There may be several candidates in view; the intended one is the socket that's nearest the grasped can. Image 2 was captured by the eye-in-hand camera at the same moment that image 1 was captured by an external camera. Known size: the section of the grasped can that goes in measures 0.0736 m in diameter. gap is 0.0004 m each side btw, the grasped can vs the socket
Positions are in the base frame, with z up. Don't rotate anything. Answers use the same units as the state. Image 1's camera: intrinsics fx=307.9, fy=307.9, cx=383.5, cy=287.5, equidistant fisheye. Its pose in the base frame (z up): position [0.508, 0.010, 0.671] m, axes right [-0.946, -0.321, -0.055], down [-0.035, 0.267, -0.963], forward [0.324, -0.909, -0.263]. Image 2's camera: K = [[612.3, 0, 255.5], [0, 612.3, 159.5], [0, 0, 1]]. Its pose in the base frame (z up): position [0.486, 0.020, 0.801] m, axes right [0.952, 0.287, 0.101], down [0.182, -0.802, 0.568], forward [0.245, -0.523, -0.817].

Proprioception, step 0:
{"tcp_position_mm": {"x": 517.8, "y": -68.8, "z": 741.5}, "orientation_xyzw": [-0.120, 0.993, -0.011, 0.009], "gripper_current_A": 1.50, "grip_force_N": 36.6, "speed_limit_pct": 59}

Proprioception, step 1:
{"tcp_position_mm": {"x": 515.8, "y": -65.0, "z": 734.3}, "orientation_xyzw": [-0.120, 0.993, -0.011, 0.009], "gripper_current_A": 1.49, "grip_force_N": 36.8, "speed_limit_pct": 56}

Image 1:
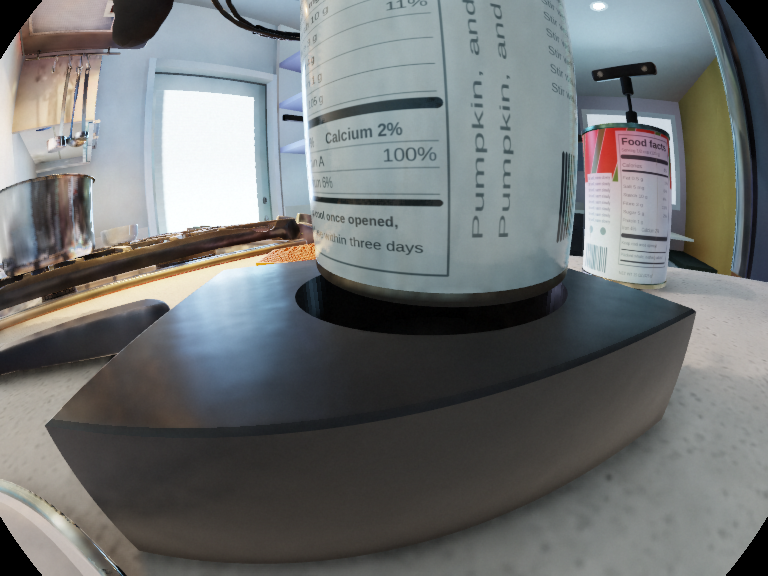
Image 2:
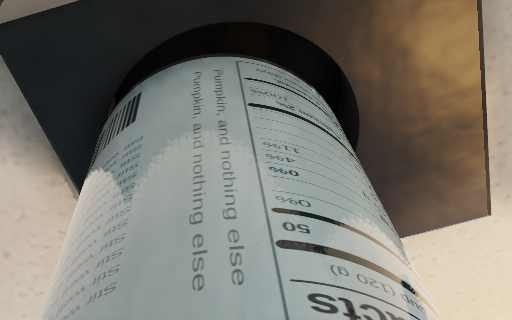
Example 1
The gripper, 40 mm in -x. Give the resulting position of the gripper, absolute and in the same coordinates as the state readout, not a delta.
{"x": 475.8, "y": -65.0, "z": 734.3}
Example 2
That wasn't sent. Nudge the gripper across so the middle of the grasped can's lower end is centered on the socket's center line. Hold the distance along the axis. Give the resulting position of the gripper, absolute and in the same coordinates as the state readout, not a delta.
{"x": 517.8, "y": -56.9, "z": 734.3}
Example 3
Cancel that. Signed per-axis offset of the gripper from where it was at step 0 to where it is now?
{"x": -2.0, "y": 3.8, "z": -7.2}
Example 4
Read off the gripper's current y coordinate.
-65.0
